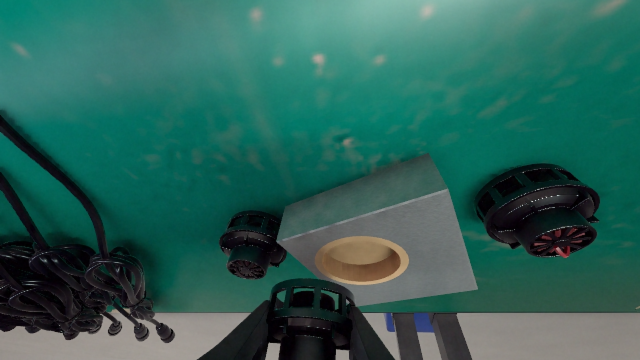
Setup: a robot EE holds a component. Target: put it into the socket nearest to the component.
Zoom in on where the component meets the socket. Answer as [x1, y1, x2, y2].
[220, 100, 480, 360]
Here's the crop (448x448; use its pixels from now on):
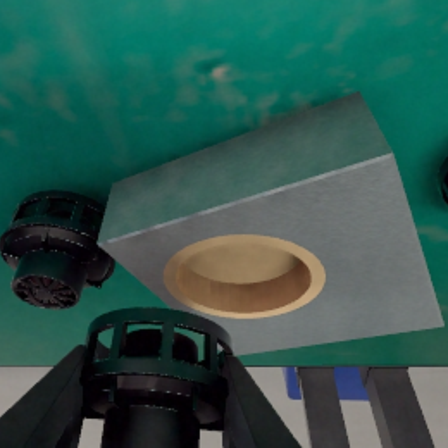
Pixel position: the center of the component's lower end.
(159, 339)
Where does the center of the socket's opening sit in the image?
(242, 282)
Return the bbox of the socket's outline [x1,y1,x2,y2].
[175, 243, 311, 313]
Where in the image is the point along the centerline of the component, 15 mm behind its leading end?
(153, 406)
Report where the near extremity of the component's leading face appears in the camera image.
(153, 306)
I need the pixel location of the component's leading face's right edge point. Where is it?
(232, 343)
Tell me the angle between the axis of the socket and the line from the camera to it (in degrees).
61°
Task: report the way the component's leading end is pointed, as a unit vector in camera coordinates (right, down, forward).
[0.07, -0.66, 0.75]
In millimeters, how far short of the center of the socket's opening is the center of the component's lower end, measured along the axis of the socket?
17.1 mm
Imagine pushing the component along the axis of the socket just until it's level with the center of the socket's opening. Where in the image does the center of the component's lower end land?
(165, 279)
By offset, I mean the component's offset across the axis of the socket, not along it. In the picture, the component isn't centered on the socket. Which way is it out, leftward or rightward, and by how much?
Leftward, 22.8 mm
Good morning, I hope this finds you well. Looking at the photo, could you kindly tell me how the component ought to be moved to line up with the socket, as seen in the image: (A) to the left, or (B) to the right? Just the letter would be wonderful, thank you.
B
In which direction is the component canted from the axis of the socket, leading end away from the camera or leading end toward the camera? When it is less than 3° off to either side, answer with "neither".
neither
